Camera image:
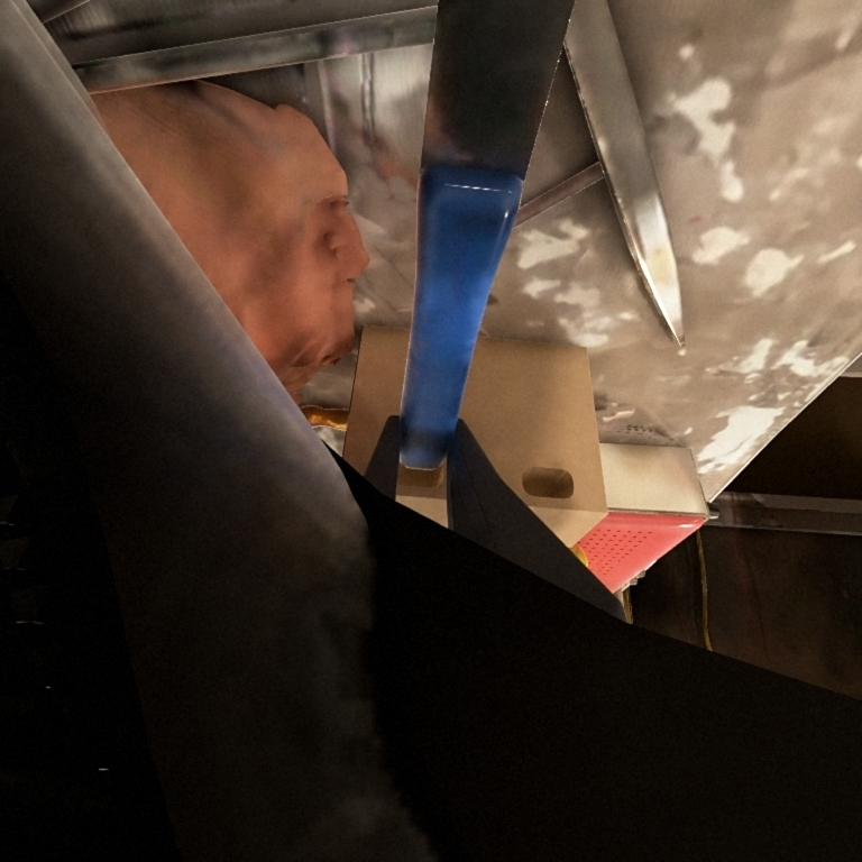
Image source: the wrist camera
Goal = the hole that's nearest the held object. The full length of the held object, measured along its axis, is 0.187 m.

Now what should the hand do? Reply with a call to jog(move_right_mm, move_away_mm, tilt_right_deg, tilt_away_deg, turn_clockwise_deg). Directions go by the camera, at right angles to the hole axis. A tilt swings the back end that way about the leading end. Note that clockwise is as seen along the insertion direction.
jog(-0.5, 1.9, -1, 0, 0)
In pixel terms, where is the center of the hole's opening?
[417, 471]
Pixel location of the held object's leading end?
[419, 462]
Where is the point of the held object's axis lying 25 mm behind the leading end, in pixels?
[427, 423]
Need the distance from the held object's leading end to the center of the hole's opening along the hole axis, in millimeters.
10.7
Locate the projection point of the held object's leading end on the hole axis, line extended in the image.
[419, 457]
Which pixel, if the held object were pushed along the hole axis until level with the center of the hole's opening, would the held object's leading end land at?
[417, 476]
